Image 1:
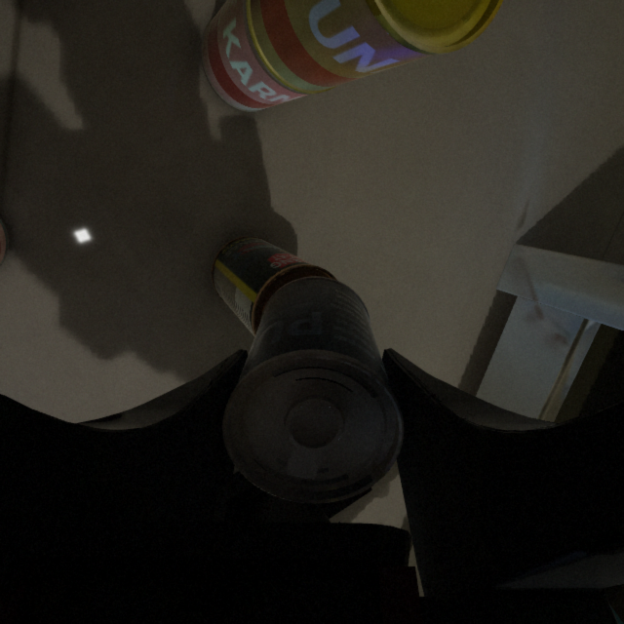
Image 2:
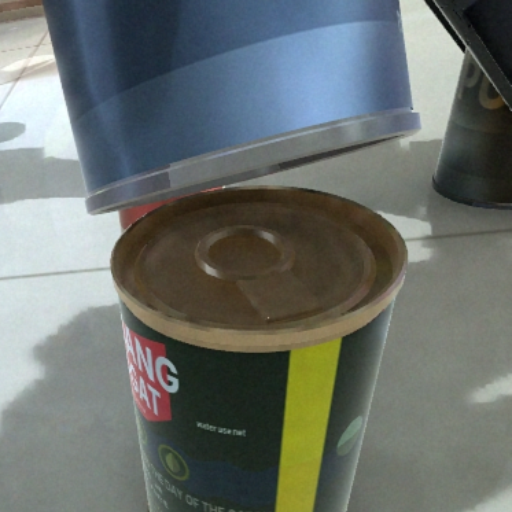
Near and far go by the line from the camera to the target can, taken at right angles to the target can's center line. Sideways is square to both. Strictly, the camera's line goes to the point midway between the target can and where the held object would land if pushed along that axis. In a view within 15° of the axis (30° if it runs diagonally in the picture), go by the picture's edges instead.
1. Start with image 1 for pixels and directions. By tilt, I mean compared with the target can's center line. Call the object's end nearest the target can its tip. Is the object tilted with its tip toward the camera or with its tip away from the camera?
It's tilted 21.6° with its tip away from the camera.

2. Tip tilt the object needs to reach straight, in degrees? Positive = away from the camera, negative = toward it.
-21.6°

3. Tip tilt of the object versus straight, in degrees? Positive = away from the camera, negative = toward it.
+21.6°

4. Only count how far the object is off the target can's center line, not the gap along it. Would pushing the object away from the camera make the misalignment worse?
Yes

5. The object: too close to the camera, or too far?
Too far

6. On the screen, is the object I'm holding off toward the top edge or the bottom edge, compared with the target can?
bottom

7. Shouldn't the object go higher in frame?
Yes

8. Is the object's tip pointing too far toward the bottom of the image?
No
